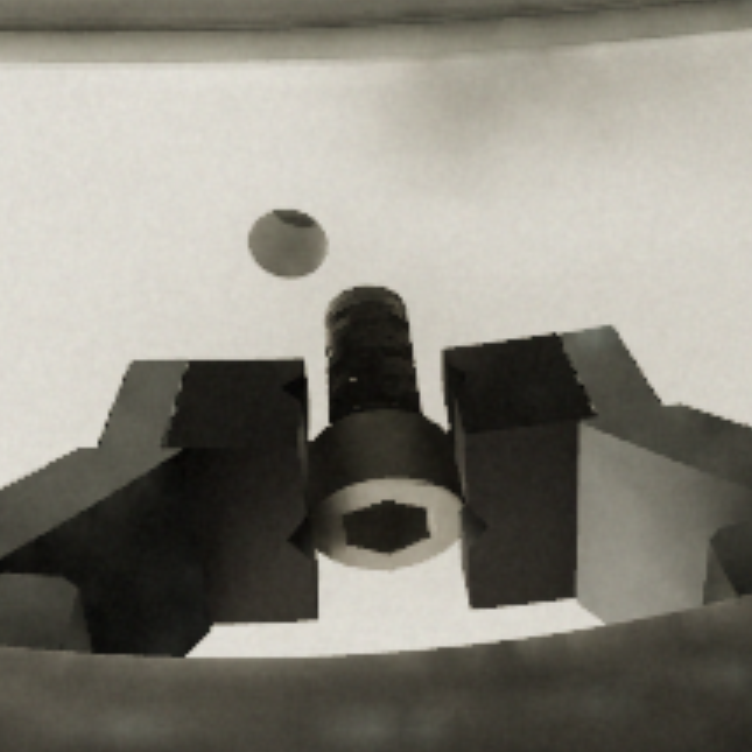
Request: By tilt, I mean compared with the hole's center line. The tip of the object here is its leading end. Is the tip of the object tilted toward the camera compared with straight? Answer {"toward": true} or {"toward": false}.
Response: {"toward": true}
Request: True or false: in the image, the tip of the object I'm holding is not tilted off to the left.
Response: False
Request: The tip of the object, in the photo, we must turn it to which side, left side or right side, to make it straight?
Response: right
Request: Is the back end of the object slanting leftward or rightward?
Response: It slants rightward.
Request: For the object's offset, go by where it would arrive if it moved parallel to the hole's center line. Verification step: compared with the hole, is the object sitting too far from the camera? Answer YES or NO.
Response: NO
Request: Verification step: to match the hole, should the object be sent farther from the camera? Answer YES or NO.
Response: YES
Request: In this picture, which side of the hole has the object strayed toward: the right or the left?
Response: It has strayed toward the right.
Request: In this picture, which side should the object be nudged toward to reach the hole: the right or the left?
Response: It should be nudged toward the left.
